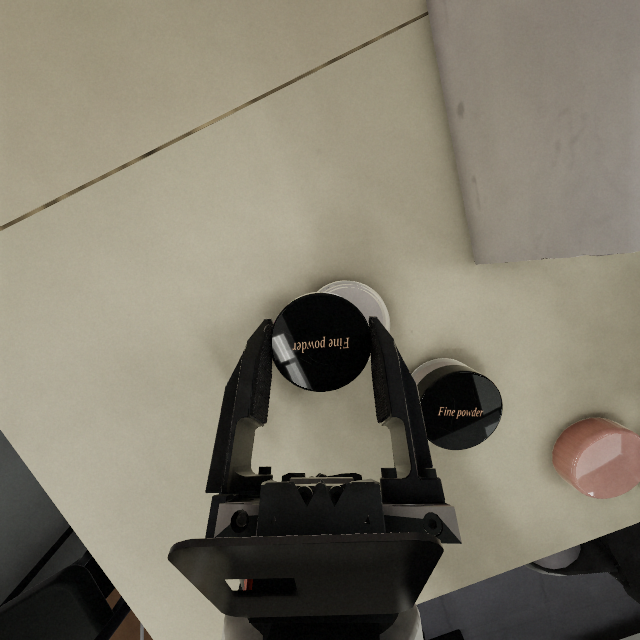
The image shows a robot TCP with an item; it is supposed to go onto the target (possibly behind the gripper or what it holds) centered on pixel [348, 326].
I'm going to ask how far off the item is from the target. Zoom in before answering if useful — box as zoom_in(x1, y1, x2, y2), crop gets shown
zoom_in(230, 190, 470, 430)
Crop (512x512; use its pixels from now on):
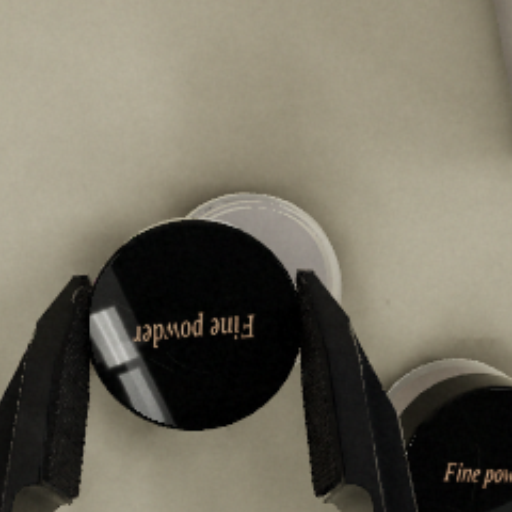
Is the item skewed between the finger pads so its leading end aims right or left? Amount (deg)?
Left, 1°
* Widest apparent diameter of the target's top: 181 px
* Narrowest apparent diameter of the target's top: 174 px
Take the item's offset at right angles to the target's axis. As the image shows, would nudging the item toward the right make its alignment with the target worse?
No
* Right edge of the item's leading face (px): (293, 317)
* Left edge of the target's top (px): (162, 292)
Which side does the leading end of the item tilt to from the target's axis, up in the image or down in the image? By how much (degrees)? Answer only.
0°
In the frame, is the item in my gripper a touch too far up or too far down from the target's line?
down
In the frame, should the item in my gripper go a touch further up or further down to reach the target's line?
up
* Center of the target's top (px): (253, 291)
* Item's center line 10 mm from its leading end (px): (193, 327)
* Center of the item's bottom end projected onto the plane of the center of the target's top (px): (192, 312)
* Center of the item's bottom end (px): (193, 317)
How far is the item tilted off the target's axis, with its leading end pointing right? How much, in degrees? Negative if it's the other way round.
0
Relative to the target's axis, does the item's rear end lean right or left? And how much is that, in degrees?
0°
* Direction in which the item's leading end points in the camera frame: [-0.01, -0.16, 0.99]
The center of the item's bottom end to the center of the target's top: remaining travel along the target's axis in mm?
Can't tell exactly when looking along the axis: about 4 to 19 mm. A look from the side would help.
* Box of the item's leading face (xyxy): [92, 217, 293, 412]
